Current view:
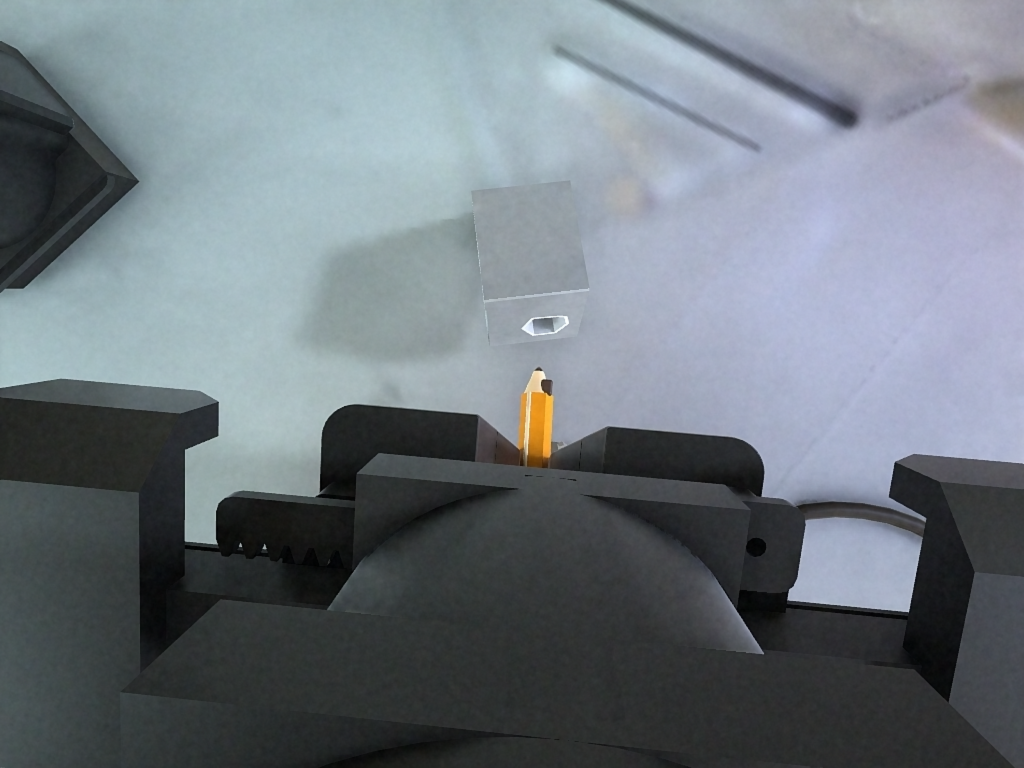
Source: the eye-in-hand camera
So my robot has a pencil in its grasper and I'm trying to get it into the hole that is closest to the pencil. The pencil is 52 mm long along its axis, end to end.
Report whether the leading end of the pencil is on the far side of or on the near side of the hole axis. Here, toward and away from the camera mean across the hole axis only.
Far side
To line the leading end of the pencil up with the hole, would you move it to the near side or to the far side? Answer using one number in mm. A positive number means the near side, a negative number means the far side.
+4
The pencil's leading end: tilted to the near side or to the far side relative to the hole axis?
Near side
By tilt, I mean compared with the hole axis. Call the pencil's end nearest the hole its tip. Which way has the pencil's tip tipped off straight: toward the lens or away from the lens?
Toward the lens, by 4°.
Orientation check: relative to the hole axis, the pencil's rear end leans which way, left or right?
Left
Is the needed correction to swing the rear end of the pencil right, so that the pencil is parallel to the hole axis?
Yes
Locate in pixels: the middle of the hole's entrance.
[545, 325]
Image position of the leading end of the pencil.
[539, 364]
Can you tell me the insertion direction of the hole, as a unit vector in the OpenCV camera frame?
[-0.12, -0.94, 0.31]
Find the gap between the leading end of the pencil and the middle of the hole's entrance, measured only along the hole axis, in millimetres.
11 mm
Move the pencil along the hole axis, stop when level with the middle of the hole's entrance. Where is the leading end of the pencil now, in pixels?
[534, 332]
